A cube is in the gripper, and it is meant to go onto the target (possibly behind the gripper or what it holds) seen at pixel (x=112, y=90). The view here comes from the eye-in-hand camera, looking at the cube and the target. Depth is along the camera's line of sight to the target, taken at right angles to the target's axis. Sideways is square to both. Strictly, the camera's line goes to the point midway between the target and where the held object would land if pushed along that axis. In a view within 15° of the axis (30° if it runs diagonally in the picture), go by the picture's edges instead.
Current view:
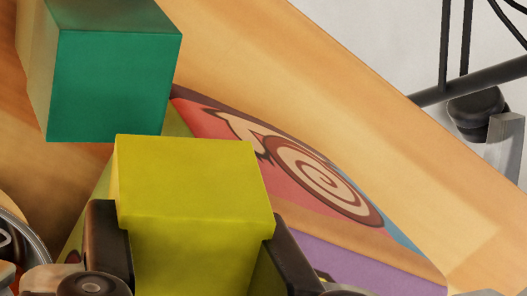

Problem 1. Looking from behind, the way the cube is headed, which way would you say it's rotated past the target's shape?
Counterclockwise.
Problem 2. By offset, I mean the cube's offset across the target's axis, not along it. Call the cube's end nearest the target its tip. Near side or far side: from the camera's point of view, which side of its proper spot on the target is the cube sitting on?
Far side
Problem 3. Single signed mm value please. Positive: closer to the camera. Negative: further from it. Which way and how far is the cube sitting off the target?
-16.4
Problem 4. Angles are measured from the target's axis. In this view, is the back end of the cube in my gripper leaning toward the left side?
Yes
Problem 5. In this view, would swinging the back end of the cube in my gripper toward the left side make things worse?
Yes
